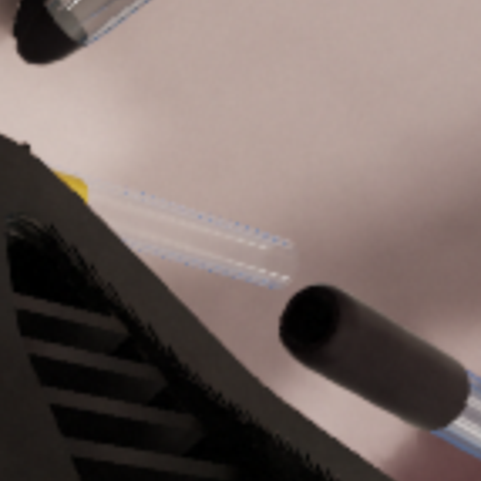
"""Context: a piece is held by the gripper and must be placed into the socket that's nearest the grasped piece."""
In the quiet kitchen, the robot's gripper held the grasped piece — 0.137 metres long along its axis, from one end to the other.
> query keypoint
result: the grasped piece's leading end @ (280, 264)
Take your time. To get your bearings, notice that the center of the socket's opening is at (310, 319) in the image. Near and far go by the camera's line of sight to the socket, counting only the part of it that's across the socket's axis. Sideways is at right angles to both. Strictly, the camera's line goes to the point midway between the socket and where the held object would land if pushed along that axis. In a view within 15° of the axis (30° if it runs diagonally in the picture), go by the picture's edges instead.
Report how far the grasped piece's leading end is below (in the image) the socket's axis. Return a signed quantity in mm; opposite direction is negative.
-3.5

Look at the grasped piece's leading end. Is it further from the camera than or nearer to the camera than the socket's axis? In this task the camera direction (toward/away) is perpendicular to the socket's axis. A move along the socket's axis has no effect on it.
Further

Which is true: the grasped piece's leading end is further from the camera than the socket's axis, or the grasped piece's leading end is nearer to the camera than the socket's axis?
Further

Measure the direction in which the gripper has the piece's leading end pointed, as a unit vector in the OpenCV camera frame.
[0.66, 0.18, 0.73]

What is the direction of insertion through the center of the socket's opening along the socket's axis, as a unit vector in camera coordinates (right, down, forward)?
[0.61, 0.36, 0.71]

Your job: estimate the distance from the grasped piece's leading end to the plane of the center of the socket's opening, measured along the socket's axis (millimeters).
2.5 mm

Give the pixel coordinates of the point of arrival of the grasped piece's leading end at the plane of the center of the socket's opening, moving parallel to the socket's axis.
(293, 272)

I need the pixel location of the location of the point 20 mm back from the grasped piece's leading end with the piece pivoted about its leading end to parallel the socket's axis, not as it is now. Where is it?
(163, 190)
